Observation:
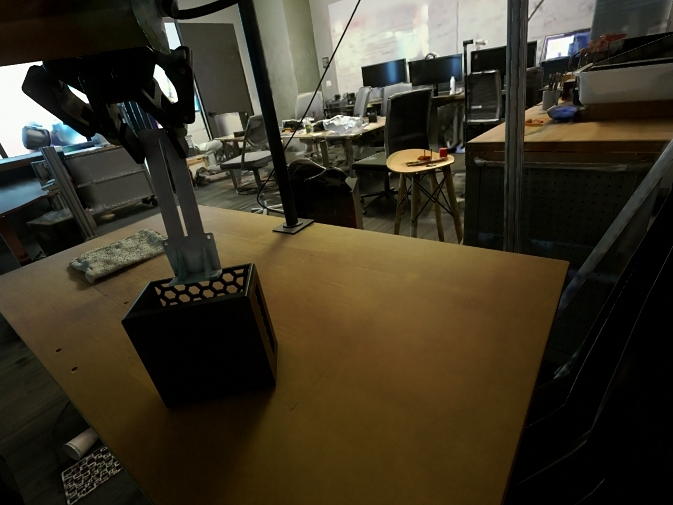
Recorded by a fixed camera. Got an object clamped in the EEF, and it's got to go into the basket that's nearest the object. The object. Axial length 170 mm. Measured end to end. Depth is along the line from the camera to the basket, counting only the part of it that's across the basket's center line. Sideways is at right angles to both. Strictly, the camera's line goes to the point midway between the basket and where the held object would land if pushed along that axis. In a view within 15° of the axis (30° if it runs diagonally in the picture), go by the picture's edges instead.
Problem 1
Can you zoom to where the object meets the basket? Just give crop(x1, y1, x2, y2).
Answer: crop(10, 70, 330, 390)
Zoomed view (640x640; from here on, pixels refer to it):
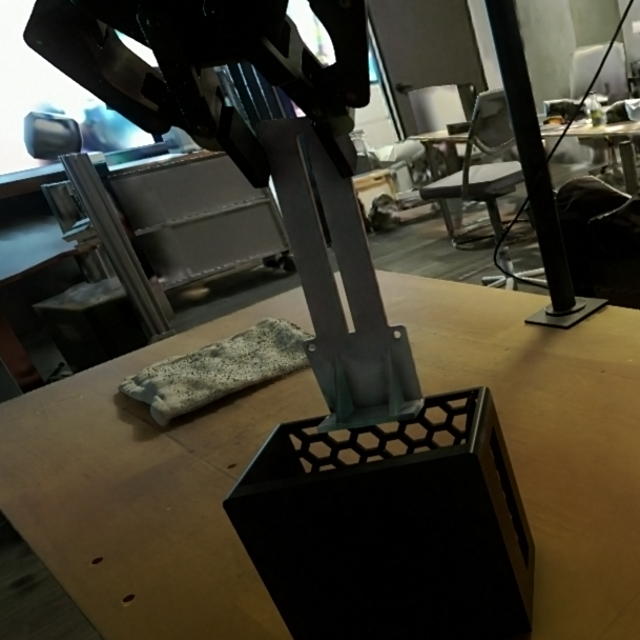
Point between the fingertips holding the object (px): (308, 172)
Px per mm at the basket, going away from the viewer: 0.8

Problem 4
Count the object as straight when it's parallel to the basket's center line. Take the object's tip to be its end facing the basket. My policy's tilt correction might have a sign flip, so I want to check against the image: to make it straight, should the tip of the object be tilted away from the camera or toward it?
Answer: The tip should be tilted away from the camera.
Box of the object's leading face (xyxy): [318, 402, 425, 433]
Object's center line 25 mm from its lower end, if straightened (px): (359, 380)
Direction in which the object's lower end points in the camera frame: [0.12, 0.95, 0.29]
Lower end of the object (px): (374, 417)
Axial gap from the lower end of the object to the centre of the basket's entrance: 0.44 cm

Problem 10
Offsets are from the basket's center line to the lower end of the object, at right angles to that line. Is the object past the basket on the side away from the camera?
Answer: Yes
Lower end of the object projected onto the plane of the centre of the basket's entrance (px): (376, 424)
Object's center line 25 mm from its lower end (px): (363, 377)

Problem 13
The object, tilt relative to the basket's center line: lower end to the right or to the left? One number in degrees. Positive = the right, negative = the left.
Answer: -6
